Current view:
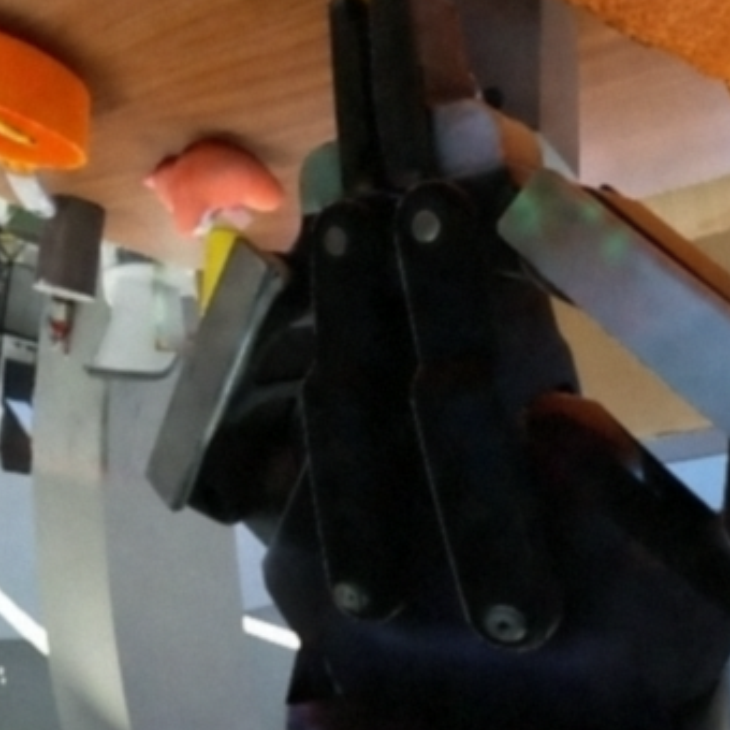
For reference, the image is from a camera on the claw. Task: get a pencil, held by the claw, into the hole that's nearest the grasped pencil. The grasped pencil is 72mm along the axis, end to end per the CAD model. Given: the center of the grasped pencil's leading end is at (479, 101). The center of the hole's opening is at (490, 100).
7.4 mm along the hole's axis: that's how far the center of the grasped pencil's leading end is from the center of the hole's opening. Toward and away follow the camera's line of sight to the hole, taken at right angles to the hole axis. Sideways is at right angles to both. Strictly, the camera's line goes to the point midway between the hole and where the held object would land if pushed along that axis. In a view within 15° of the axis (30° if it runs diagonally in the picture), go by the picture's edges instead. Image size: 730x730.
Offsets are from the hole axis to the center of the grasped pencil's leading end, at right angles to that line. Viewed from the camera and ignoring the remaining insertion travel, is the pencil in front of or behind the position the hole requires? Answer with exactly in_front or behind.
in_front

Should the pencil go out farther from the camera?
Yes

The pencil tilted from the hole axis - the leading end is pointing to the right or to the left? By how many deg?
Hard to tell from this view: probably between 9.0° left and 26.0° right. I'd look again from closer, or from another side.

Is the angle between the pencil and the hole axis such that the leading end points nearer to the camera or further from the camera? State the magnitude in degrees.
Unclear from this view: probably between 24.0° nearer and 11.0° further. A closer look or another angle would help.

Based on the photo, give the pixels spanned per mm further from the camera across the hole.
3.6

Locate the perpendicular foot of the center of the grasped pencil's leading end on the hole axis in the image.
(477, 87)
